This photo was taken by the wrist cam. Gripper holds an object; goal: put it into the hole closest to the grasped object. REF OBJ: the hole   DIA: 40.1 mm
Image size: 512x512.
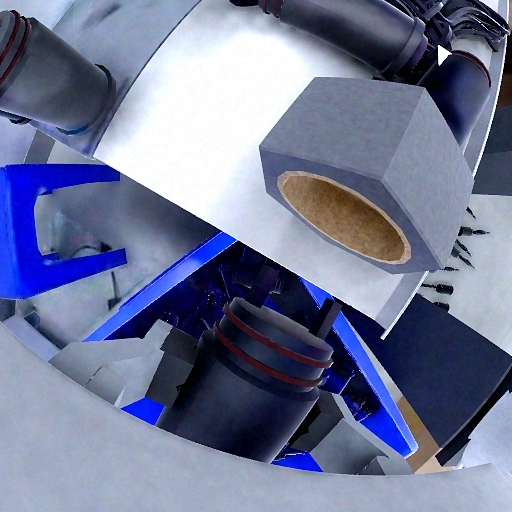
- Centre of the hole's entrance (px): (341, 222)
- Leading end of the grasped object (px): (304, 285)
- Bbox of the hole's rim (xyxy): [282, 176, 404, 261]
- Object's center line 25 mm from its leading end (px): (264, 356)
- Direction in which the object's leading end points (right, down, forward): [0.47, -0.88, 0.06]
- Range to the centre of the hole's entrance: 7.4 cm
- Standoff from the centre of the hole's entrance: 20.4 mm
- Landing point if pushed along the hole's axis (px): (338, 229)
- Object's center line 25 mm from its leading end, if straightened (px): (258, 352)
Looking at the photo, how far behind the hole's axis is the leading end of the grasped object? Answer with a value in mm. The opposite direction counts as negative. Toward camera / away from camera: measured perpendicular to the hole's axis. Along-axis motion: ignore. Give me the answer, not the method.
7.6
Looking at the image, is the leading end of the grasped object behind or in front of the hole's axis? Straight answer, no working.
Behind
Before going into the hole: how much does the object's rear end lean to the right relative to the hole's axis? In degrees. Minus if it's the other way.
6
